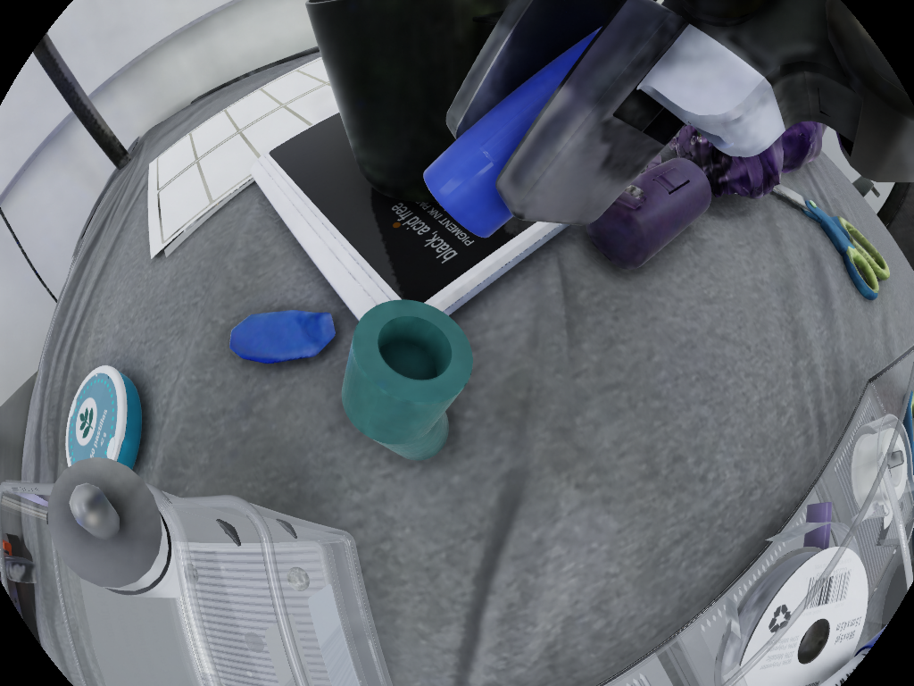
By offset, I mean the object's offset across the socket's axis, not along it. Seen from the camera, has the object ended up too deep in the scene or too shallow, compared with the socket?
Too deep
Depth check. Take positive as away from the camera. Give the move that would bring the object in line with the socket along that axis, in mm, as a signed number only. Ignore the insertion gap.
-6.8
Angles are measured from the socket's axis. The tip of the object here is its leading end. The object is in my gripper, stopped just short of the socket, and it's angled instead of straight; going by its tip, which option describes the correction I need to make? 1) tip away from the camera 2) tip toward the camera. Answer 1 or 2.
1
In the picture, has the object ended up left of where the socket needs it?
Yes
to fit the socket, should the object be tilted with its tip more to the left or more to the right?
right
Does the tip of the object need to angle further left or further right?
Further right
